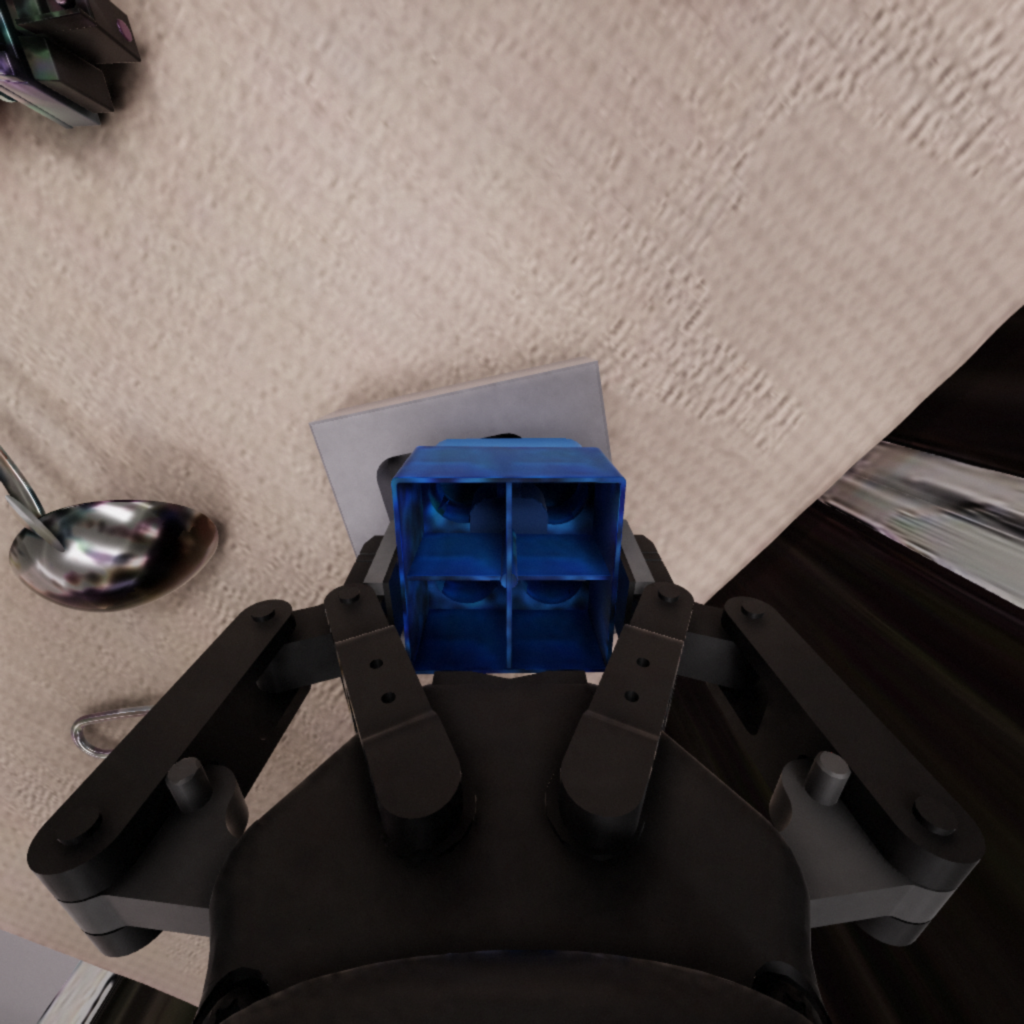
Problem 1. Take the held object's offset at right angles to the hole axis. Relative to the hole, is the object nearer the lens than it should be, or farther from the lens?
Nearer
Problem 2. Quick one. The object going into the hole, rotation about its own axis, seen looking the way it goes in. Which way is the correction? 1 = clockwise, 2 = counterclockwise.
2
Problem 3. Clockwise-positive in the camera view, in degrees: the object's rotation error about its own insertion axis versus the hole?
12°
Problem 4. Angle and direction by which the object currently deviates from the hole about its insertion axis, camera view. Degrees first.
12° clockwise
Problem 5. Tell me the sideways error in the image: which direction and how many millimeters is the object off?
Right, 16.3 mm
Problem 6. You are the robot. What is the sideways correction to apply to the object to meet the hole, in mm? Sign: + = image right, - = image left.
-16.3 mm
